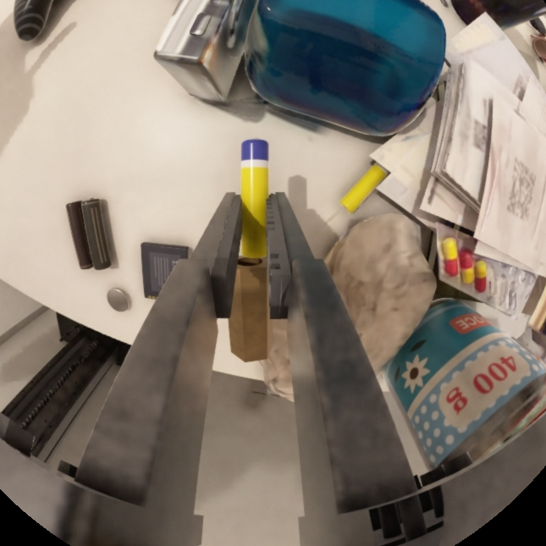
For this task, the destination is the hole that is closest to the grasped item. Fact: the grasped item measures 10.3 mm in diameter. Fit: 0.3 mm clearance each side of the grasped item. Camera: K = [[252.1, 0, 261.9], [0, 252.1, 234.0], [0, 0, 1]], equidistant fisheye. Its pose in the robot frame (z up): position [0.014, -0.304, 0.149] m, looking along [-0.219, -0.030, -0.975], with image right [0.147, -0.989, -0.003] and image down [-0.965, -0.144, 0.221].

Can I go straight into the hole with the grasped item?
No. Swing the grasped item's rear end 4° toward the camera, pivoting on its leading end. Move the grasped item 2.4 mm left and 3.7 mm away from the camera. Then slide it straight in.
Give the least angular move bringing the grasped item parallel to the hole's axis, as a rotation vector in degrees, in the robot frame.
[1, -4, 1]
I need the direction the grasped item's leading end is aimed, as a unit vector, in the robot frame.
[-0.99, -0.15, 0.08]
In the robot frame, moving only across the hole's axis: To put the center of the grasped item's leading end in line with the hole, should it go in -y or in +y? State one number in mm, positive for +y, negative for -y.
+2.5
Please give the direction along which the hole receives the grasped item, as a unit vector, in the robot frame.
[-0.99, -0.16, 0.00]
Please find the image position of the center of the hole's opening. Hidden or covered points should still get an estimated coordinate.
[249, 261]
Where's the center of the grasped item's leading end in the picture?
[254, 255]
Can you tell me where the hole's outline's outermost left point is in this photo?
[235, 261]
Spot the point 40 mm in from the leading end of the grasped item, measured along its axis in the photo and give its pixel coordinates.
[254, 149]
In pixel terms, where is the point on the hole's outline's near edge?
[248, 266]
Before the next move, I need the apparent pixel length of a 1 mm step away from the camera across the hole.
0.8
